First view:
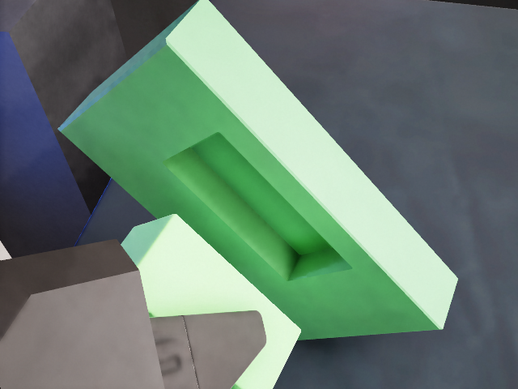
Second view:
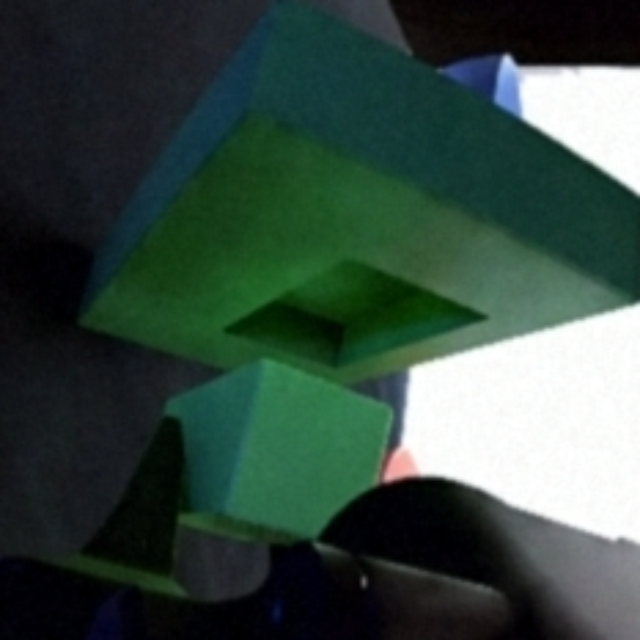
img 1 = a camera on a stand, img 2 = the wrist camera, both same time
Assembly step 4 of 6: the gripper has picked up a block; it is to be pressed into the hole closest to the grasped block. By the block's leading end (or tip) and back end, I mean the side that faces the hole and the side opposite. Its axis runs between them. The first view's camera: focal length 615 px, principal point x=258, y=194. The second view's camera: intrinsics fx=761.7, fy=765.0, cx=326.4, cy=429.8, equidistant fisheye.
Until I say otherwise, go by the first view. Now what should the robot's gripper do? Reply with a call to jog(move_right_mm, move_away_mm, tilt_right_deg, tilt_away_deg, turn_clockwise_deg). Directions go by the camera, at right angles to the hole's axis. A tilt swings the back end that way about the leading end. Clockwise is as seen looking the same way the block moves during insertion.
jog(0.7, -12.8, 1, -3, 0)
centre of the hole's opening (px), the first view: x=256, y=215
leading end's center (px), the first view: x=217, y=277
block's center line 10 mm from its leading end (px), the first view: x=202, y=302
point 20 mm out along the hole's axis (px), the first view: x=230, y=261
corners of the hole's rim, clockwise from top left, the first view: x=161, y=162, x=218, y=131, x=353, y=268, x=286, y=281
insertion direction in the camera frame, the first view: [0.42, -0.71, 0.56]
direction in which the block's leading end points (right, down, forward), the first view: [0.45, -0.72, 0.52]
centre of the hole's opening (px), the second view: x=340, y=324
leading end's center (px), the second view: x=266, y=402
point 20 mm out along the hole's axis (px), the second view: x=324, y=409
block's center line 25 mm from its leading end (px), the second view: x=237, y=513
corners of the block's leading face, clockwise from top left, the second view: x=167, y=398, x=264, y=356, x=395, y=407, x=267, y=433
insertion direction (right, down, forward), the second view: [0.18, -0.96, 0.19]
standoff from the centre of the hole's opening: 21.1 mm
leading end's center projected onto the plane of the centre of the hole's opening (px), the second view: x=285, y=312
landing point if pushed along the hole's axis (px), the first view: x=245, y=230

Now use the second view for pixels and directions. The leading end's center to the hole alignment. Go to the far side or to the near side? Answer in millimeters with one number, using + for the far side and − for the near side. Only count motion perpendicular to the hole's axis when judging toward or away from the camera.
0.3

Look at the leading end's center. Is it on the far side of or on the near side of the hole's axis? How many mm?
near side, 0.3 mm
